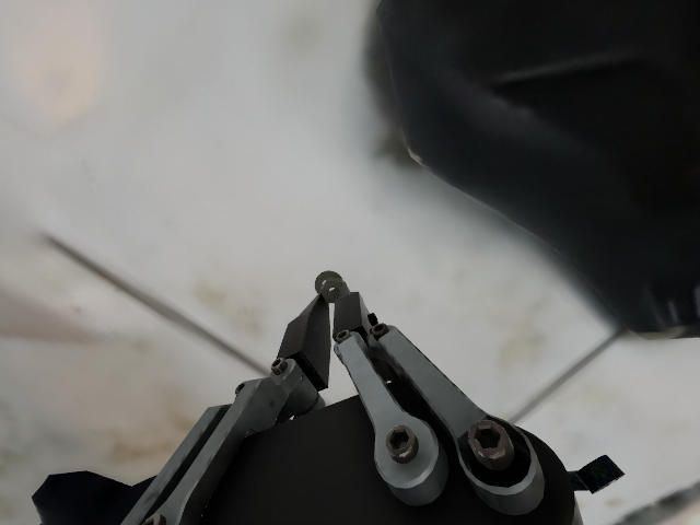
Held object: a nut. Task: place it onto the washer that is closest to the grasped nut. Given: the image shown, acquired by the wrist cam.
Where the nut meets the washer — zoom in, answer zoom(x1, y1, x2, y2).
zoom(290, 240, 400, 350)
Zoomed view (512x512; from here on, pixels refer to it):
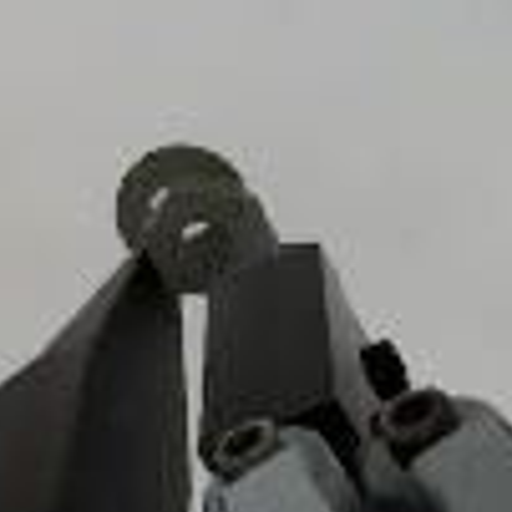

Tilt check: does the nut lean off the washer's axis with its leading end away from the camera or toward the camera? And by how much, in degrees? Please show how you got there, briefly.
Leading end at (206, 224)
10 mm back along its center line: (203, 264)
If it were straight, that would be at (204, 256)
The difference has a component of 7.5 px away from the camera
At about 7.75 px/mm, that's 7.5 / 7.75 = 1.0 mm
Its rear end leans asin(1.0 / 10) = 6° that way, so its leading end points toward the camera
Answer: Toward, 6°

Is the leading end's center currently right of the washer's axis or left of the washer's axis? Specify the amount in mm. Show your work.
Leading end at (206, 224), washer at (182, 213)
Gap along the axis ≈ 3.0 mm
Pushed straight on, it lands at (206, 215)
Its miss has a component of 24.5 px right
Scale that way ≈ 7.77 px/mm
Offset = 24.5 / 7.77 = 3.2 mm
Answer: Right, 3.2 mm

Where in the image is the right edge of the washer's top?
(249, 218)

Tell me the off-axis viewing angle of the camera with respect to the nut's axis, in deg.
28°

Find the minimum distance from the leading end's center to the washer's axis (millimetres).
3.2 mm
